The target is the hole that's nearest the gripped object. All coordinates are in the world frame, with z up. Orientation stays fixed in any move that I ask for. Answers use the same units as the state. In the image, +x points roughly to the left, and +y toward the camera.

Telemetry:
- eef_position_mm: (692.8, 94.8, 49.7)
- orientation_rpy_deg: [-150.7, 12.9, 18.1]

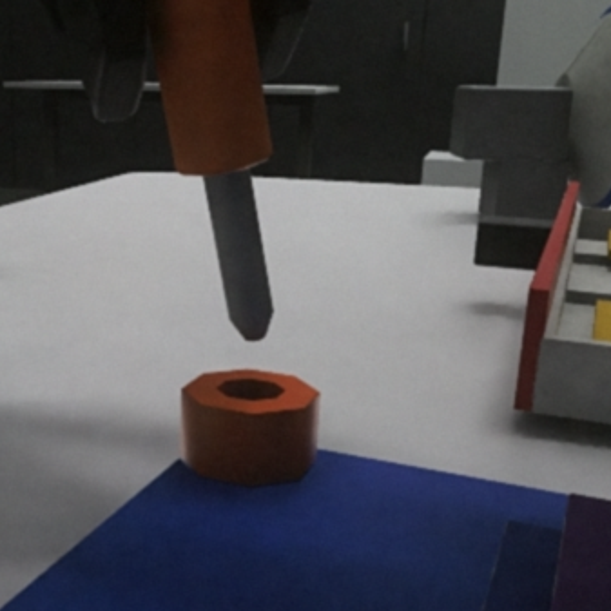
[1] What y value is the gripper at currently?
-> 94.8 mm
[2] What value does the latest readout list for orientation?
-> [-150.7, 12.9, 18.1]
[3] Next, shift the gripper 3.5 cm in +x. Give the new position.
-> (727.8, 94.8, 49.7)
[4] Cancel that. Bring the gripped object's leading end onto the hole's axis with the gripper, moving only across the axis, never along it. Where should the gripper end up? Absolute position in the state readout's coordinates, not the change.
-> (693.3, 97.7, 49.7)
